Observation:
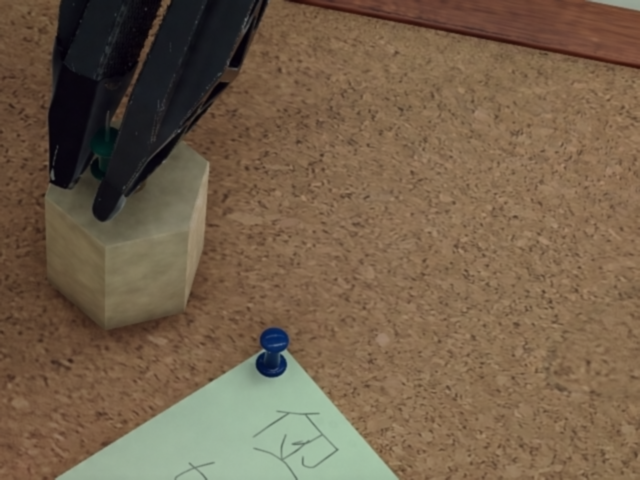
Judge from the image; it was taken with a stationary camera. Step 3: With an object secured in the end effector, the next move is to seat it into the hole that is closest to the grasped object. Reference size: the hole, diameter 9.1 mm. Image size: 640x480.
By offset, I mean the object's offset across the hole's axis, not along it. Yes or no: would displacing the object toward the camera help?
No
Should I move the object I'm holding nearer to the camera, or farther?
I should move it farther.
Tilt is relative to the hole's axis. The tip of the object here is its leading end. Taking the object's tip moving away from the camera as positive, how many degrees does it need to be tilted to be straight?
-2°
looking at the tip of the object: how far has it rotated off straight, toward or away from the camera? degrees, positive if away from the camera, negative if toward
+2°
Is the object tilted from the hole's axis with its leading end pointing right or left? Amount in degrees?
left, 1°
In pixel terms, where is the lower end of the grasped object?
(105, 171)
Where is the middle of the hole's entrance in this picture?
(127, 178)
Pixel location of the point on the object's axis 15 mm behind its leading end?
(107, 134)
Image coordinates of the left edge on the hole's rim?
(108, 178)
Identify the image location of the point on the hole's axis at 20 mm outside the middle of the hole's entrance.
(128, 127)
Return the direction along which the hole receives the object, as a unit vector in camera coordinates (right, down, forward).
[-0.08, 0.55, 0.83]
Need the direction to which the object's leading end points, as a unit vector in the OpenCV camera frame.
[-0.11, 0.52, 0.85]
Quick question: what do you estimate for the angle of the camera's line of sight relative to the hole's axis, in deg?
35°
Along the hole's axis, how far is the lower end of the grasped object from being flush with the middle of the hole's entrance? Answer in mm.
8 mm
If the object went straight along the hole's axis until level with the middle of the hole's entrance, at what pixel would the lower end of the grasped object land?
(105, 191)
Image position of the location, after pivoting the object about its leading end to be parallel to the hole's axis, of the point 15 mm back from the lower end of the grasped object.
(105, 132)
